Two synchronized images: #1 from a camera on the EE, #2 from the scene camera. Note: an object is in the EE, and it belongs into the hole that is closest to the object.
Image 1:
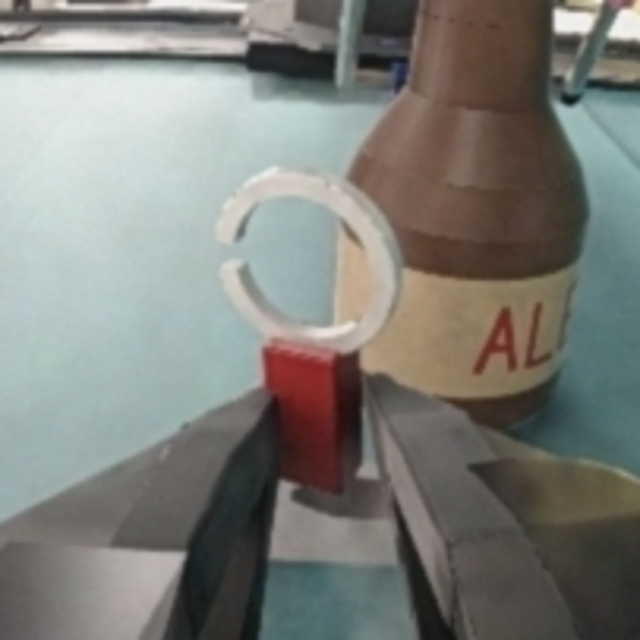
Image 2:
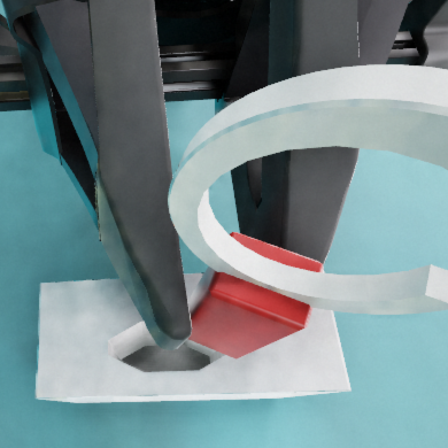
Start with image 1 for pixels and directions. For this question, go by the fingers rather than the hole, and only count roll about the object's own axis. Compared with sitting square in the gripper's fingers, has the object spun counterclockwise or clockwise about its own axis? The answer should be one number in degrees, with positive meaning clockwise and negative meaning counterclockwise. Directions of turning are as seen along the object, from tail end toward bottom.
26
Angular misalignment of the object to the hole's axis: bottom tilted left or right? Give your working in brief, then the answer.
Bottom at [318, 473]
50 mm back along its center line: [303, 217]
If it were straight, that would be at [332, 217]
The difference has a component of 29.2 px left
At about 6.47 px/mm, that's 29.2 / 6.47 = 4.5 mm
Its tail end leans asin(4.5 / 50) = 5° that way, so its bottom points right
=> Right
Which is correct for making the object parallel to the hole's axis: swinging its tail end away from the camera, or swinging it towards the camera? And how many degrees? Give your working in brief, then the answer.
If it were straight, the object would be seen about 51° from end-on
It's seen about 51° from end-on
Its tail end leans 51 - 51 = 0°
=> 0 degrees
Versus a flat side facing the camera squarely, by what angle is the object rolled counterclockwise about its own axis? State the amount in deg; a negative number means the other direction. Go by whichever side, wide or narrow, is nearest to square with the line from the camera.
-28
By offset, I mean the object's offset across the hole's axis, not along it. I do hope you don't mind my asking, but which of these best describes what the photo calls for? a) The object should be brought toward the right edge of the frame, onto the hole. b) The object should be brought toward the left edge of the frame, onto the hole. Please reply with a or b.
a
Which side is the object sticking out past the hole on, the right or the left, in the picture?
left
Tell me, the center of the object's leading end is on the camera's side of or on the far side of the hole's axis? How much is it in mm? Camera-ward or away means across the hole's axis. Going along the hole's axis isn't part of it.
Camera's side, 3.2 mm
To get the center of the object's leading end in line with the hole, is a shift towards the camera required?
No
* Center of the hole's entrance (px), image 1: [368, 498]
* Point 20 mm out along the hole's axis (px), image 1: [376, 412]
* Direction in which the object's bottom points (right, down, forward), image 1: [0.02, 0.90, 0.44]
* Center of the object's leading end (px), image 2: [215, 324]
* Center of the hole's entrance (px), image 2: [169, 345]
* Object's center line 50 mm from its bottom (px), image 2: [376, 177]
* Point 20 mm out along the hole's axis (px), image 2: [173, 325]
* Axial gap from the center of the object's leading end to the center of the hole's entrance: 7.7 mm
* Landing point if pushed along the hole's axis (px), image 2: [209, 332]
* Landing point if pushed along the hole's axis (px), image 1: [316, 505]
